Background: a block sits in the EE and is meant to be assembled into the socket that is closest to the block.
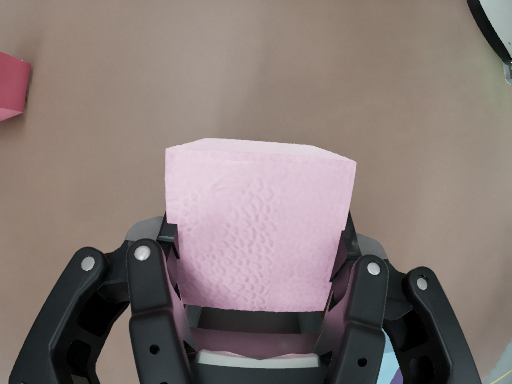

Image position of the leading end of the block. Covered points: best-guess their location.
(250, 269)

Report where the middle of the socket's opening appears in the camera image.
(254, 285)

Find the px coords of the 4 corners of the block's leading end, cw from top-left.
(203, 237), (300, 243), (324, 312), (174, 304)

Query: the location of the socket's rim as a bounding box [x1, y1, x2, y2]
[179, 248, 326, 333]

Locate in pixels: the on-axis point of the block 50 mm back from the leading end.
(257, 169)

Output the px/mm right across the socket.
2.0

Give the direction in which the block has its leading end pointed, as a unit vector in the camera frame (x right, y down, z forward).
[-0.07, 0.96, 0.26]

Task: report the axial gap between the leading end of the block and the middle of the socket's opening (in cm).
0.93 cm

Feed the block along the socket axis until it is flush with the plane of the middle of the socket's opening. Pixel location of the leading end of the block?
(249, 283)

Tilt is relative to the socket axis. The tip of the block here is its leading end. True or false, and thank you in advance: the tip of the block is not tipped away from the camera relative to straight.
True

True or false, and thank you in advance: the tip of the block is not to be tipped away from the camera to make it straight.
False

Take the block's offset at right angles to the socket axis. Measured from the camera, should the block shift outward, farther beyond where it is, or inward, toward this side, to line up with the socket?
Inward

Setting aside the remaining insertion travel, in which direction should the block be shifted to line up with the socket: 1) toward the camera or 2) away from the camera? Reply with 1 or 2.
1
